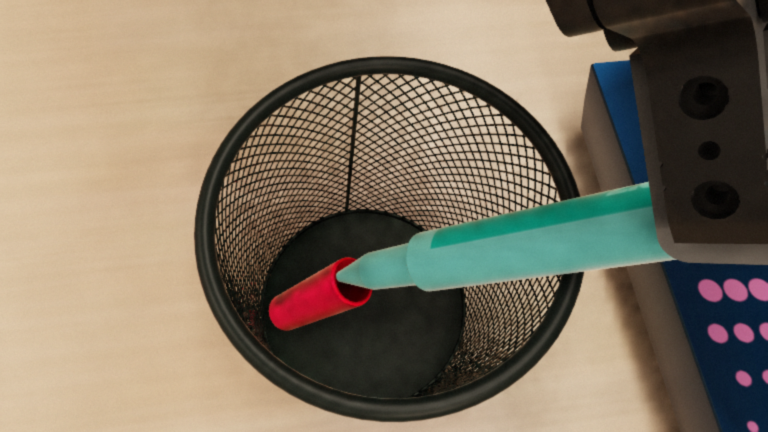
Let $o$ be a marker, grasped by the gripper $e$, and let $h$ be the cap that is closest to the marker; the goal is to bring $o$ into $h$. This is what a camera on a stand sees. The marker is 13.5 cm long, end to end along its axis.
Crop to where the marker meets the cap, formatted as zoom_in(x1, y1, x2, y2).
zoom_in(240, 180, 400, 340)
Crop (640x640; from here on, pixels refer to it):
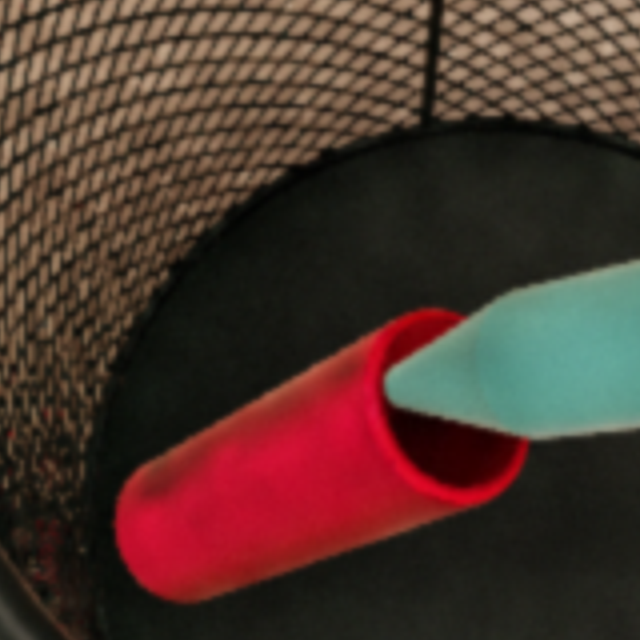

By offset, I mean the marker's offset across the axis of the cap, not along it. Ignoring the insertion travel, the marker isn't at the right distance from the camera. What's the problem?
It's too close to the camera.

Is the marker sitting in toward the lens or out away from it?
in

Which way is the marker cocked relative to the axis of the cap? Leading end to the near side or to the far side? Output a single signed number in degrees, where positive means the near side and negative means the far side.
+1.6

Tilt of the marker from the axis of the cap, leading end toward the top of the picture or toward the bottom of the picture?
Up

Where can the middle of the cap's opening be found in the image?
[453, 404]

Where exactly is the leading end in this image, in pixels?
[397, 387]

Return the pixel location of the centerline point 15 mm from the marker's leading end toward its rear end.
[531, 363]

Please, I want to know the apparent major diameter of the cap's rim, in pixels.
172 px

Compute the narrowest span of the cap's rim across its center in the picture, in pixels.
131 px

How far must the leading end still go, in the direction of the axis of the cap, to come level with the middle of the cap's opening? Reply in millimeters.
3.5 mm

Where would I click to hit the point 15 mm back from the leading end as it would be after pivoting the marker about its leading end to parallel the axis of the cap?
[514, 330]

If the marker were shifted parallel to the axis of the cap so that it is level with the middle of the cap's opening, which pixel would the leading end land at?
[371, 399]
